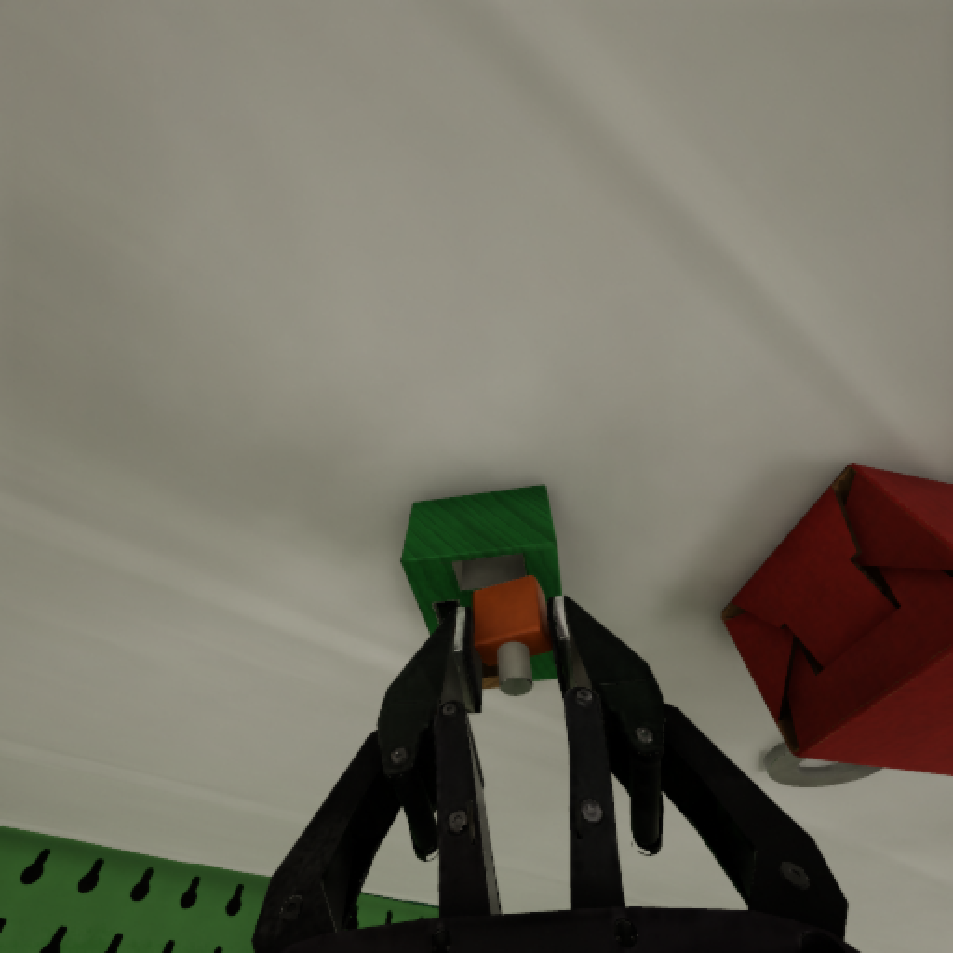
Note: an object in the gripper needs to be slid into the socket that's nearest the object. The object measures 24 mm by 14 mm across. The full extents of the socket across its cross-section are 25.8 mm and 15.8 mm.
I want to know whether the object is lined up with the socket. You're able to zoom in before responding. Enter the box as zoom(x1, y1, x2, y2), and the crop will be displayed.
zoom(420, 480, 640, 700)
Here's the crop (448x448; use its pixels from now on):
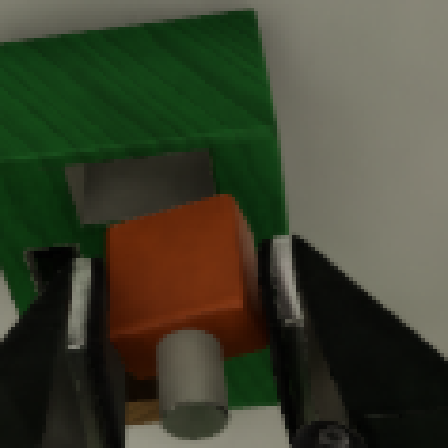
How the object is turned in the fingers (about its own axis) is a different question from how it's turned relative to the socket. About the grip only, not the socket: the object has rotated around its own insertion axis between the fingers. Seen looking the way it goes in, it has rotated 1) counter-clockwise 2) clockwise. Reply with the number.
1
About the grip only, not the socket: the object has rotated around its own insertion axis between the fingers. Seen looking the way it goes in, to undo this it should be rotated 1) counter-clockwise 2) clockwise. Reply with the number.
2
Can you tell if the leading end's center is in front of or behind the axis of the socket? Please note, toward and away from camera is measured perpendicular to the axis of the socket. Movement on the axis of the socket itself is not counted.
Behind
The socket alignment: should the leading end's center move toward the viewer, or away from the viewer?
Toward
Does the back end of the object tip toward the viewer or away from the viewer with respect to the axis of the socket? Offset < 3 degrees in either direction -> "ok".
ok
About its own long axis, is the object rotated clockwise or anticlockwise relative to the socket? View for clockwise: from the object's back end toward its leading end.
Anticlockwise
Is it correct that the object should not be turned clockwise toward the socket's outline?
No
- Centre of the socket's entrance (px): (142, 191)
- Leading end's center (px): (178, 227)
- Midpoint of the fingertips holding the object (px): (188, 311)
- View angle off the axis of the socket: 48.1 degrees
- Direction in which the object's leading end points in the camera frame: [-0.01, -0.56, 0.83]
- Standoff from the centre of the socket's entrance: 5.7 mm
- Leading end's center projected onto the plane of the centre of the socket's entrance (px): (176, 202)
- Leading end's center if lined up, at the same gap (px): (142, 216)
